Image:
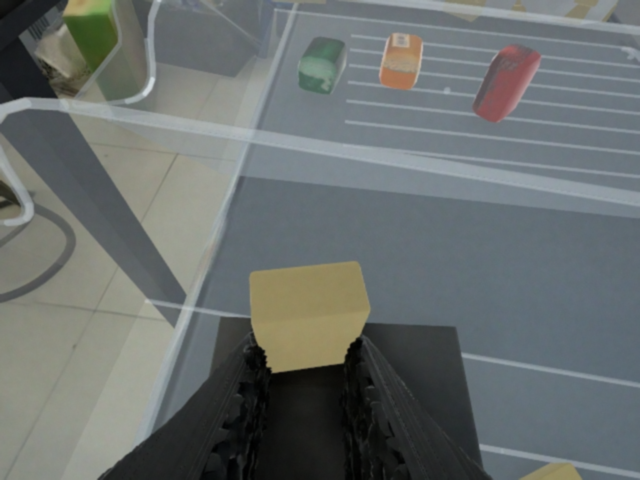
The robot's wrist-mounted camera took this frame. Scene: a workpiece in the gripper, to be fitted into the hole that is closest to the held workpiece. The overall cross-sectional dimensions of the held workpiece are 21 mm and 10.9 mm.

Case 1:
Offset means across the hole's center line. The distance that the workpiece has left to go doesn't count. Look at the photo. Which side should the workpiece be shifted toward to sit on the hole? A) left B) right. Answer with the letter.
B
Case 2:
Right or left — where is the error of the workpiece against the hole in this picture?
Left
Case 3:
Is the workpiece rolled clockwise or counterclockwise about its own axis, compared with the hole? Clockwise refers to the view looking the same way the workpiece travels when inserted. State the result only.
counterclockwise
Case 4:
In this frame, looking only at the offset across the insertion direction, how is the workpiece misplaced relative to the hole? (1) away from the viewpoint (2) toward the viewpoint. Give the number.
1
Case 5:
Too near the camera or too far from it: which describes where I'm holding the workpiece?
Too far from it.
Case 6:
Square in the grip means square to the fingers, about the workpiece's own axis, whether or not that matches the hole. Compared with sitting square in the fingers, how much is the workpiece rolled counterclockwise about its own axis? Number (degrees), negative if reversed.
10.6
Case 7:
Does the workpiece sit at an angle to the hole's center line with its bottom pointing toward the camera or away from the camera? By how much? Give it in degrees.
toward, 0.9 degrees
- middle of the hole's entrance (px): (307, 359)
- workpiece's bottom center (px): (305, 347)
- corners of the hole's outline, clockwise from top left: (266, 333), (351, 337), (352, 387), (260, 384)
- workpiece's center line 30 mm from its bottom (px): (308, 295)
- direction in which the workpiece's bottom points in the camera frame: [-0.05, 0.57, 0.82]
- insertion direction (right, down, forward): [-0.04, 0.56, 0.83]
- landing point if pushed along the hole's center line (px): (305, 352)
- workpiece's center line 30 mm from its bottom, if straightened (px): (305, 297)
